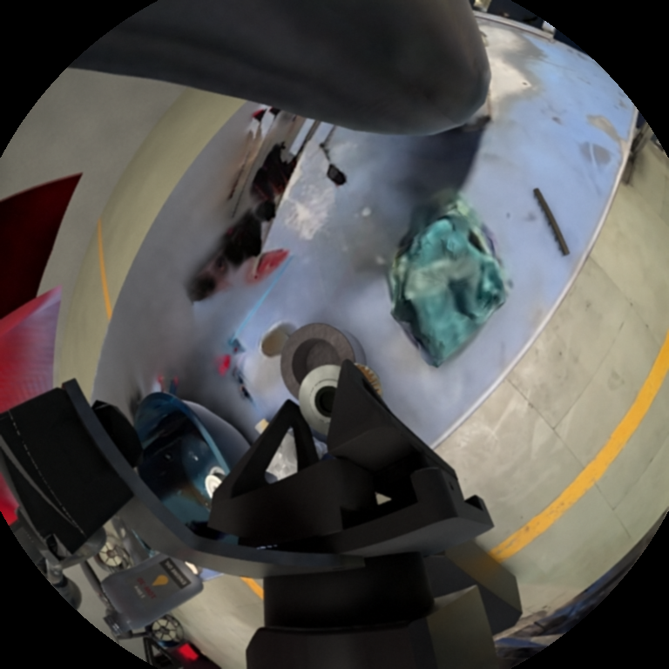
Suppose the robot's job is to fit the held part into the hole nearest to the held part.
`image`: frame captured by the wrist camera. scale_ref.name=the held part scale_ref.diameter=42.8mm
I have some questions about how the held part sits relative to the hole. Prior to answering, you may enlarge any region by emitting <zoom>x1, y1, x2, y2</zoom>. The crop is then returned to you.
<zoom>250, 270, 520, 540</zoom>
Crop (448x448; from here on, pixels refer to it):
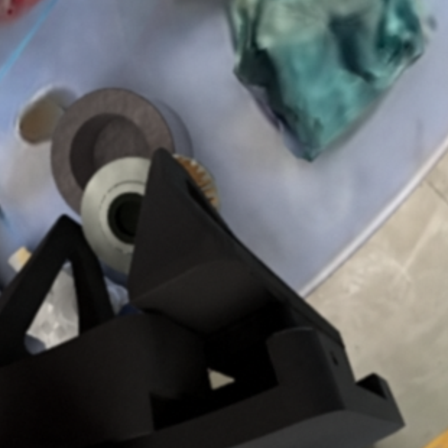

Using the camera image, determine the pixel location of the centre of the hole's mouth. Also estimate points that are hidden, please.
(107, 157)

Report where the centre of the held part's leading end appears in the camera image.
(174, 201)

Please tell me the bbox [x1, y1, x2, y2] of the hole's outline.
[69, 112, 149, 202]

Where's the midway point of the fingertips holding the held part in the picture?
(119, 193)

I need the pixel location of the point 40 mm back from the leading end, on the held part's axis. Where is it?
(141, 214)

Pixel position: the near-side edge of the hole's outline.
(149, 149)

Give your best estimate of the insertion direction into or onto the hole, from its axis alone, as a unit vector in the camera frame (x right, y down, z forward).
[0.39, 0.08, 0.92]

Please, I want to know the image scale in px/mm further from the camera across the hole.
1.8

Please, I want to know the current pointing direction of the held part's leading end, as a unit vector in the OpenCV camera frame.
[0.38, 0.08, 0.92]

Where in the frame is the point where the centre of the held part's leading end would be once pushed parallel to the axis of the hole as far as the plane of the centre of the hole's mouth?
(176, 200)

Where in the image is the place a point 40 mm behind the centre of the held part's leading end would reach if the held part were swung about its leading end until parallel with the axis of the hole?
(140, 214)

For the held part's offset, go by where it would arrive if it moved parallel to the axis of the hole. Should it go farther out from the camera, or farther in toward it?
Farther out from the camera, 30.6 mm.
